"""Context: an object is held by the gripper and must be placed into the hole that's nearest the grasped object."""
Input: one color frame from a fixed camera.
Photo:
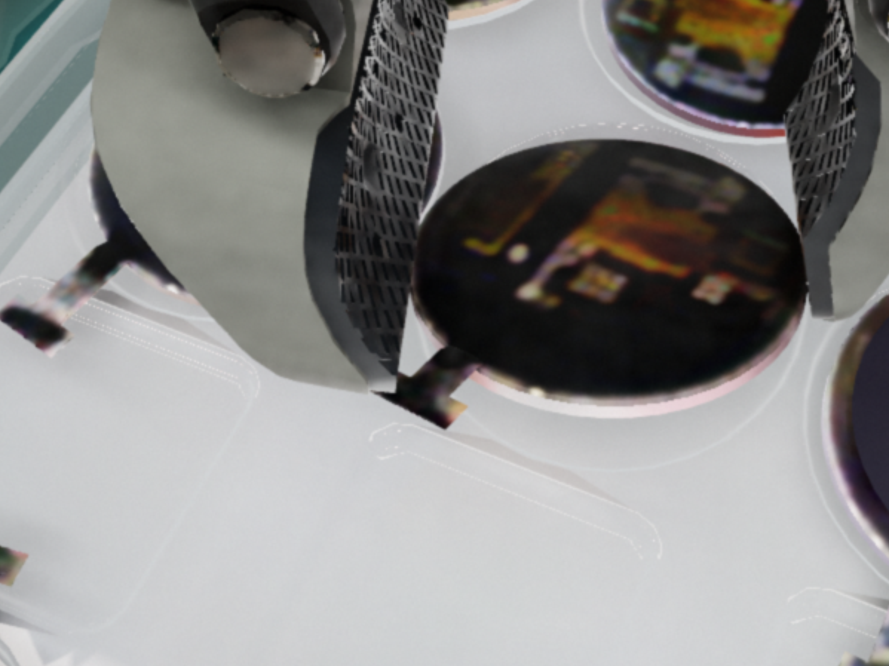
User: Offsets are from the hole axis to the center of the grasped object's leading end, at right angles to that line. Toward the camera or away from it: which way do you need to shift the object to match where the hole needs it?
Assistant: Away

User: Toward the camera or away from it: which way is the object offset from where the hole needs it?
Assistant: Toward

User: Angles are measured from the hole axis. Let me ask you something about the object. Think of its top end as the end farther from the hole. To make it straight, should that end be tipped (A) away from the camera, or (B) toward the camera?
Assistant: B
